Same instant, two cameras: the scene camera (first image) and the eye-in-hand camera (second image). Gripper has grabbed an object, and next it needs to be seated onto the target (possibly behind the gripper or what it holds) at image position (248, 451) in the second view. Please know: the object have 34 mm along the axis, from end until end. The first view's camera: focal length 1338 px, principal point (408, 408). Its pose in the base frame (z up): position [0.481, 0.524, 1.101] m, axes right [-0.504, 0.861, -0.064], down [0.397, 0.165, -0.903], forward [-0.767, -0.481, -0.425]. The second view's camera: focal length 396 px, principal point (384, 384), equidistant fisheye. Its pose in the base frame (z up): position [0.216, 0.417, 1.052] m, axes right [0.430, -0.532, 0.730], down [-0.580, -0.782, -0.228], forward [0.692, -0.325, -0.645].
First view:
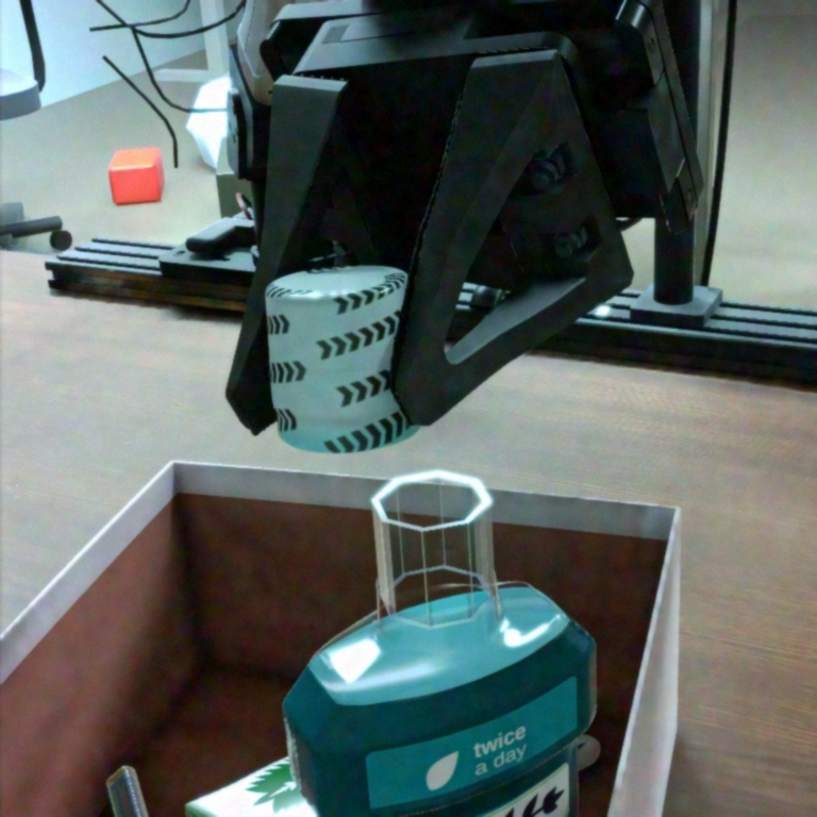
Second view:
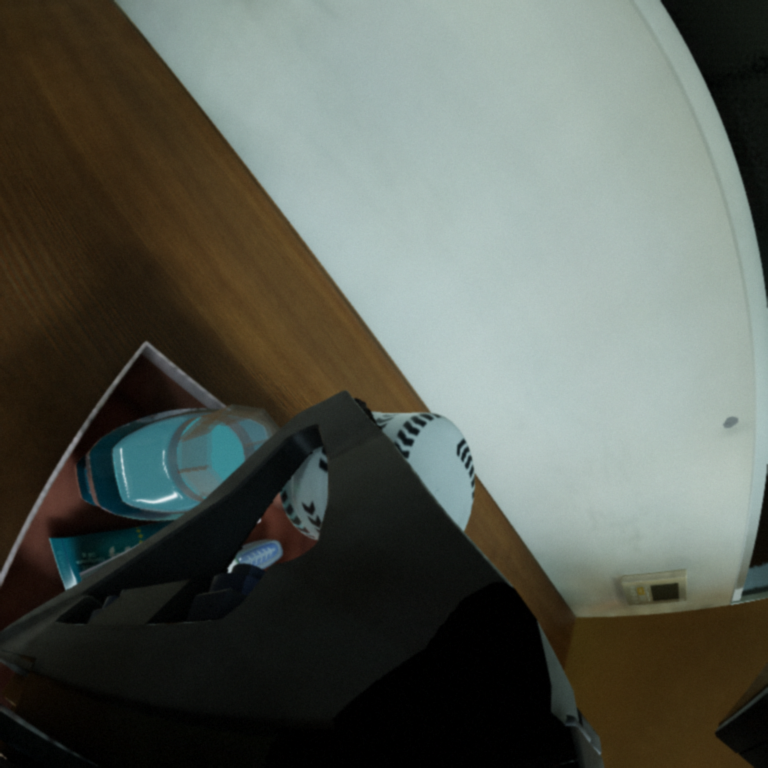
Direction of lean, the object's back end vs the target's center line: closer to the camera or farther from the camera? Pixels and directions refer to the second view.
closer

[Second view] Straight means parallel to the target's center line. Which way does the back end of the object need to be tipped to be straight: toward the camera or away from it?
The back end needs to be tipped away from the camera.

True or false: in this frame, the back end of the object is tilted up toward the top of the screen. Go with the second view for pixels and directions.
False

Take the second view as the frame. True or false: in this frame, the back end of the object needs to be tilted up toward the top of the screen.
True

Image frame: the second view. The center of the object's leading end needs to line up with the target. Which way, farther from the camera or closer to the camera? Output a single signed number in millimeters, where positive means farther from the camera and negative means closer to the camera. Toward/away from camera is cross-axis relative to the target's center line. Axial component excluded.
-13.7

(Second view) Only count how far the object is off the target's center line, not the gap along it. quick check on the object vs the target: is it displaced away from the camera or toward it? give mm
away from the camera, 13.7 mm
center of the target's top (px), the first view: (431, 500)
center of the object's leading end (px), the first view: (352, 430)
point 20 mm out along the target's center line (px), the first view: (425, 419)
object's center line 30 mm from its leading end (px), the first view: (339, 296)
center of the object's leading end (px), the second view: (330, 478)
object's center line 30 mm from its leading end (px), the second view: (422, 488)
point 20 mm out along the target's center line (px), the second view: (288, 443)
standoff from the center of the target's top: 16.5 mm
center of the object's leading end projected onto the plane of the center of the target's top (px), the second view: (294, 481)
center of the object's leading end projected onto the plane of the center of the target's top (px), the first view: (358, 495)

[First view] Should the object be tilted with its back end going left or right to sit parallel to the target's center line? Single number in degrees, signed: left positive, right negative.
0
